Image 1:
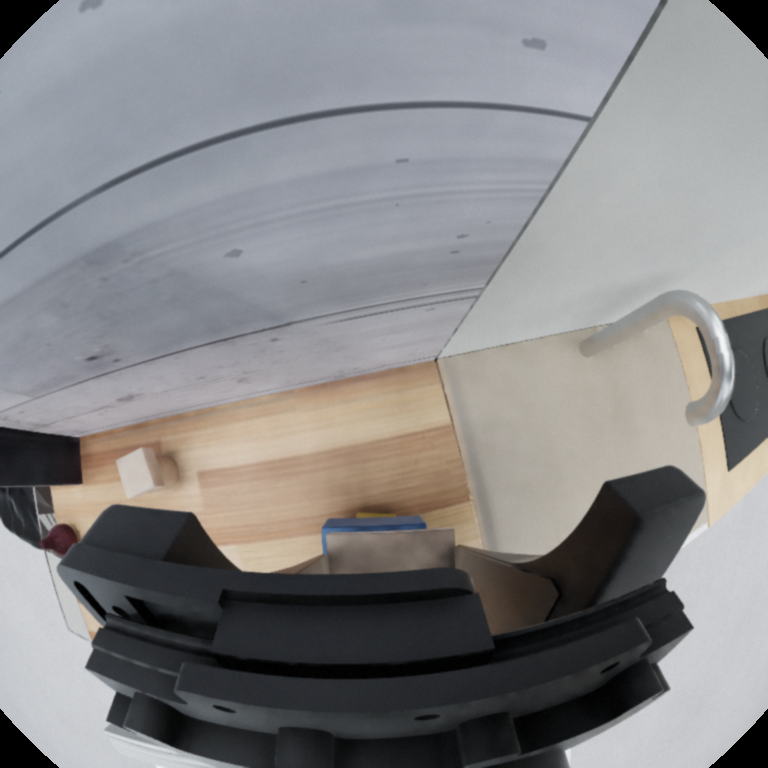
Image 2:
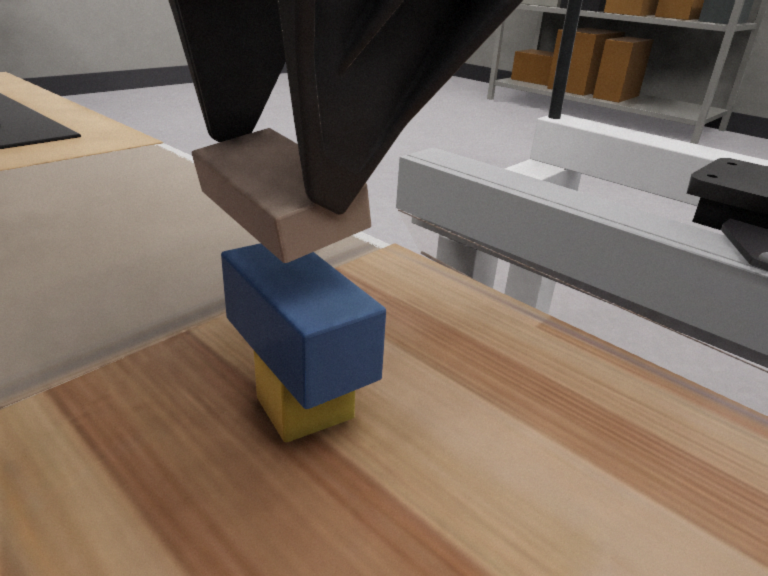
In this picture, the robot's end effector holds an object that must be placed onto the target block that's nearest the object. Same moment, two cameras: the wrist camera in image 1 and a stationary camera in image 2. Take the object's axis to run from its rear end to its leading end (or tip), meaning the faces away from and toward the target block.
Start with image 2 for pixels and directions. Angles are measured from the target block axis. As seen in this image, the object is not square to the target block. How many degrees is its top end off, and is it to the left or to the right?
8.6 degrees, to the left
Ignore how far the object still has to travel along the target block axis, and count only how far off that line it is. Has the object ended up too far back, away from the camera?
Yes
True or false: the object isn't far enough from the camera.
False
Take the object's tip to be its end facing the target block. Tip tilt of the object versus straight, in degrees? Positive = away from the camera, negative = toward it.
+5.1°
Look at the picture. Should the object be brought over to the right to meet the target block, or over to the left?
right
